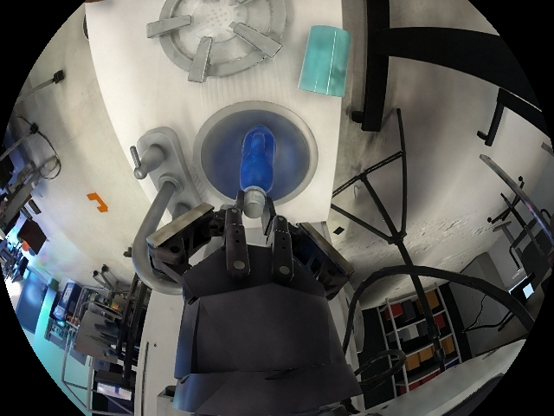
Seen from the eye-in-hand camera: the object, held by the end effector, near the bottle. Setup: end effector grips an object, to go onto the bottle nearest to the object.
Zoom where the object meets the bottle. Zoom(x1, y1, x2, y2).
zoom(220, 150, 320, 250)
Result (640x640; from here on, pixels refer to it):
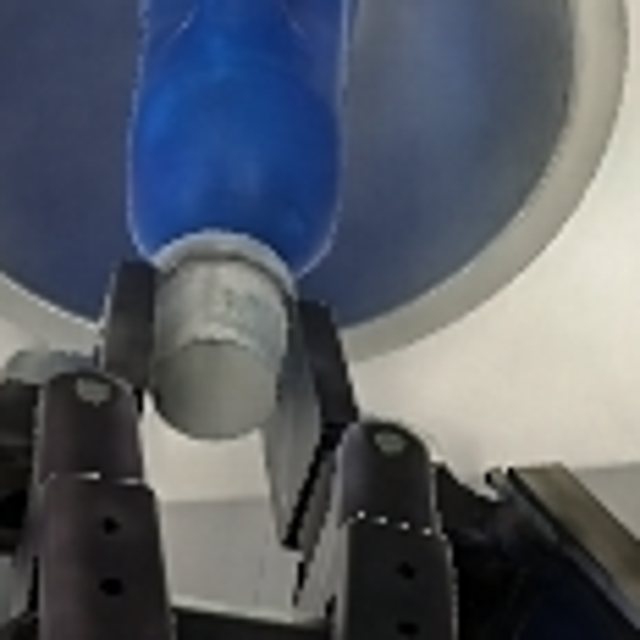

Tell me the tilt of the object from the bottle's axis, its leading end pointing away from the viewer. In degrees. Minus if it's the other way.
7

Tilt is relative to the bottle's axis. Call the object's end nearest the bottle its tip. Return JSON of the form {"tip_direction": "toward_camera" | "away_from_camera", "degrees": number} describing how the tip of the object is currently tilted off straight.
{"tip_direction": "away_from_camera", "degrees": 7}

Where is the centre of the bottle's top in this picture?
x=232, y=233

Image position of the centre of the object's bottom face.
x=216, y=299

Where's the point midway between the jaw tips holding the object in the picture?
x=209, y=338

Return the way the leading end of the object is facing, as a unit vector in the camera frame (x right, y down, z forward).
[-0.09, -0.59, 0.80]

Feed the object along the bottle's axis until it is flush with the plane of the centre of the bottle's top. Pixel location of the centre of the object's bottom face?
x=220, y=233
